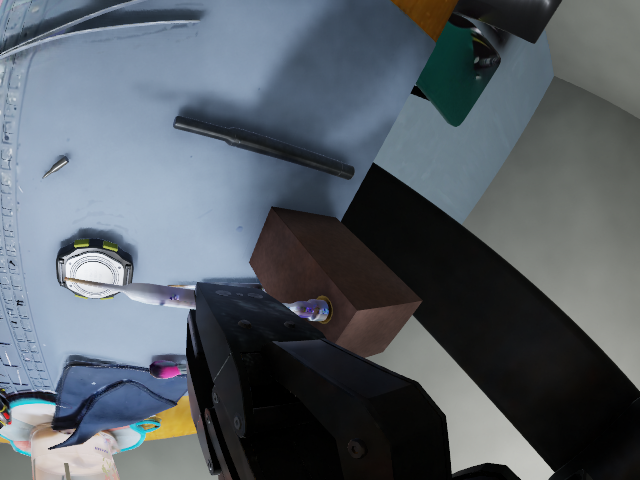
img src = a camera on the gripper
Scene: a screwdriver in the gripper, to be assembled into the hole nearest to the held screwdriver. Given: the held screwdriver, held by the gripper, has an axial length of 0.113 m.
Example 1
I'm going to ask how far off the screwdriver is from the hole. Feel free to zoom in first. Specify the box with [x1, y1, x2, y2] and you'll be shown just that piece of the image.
[290, 260, 390, 360]
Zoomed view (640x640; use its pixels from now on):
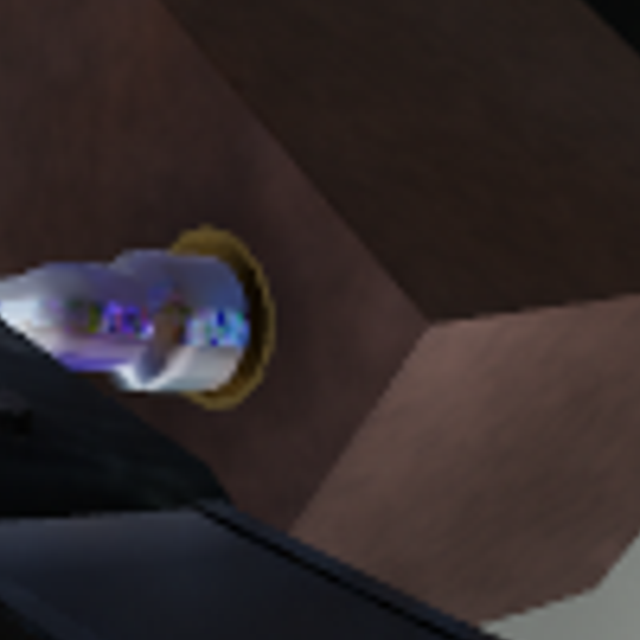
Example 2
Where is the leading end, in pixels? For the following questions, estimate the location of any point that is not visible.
(202, 324)
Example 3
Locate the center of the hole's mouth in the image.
(209, 318)
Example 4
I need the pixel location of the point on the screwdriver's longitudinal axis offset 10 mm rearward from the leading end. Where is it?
(97, 318)
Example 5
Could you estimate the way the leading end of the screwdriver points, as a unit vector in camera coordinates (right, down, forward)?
[0.77, 0.18, 0.61]
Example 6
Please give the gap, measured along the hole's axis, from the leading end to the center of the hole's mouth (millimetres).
3
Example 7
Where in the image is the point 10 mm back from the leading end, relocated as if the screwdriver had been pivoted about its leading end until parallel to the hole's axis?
(100, 334)
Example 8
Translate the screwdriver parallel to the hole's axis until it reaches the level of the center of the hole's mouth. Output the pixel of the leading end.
(227, 322)
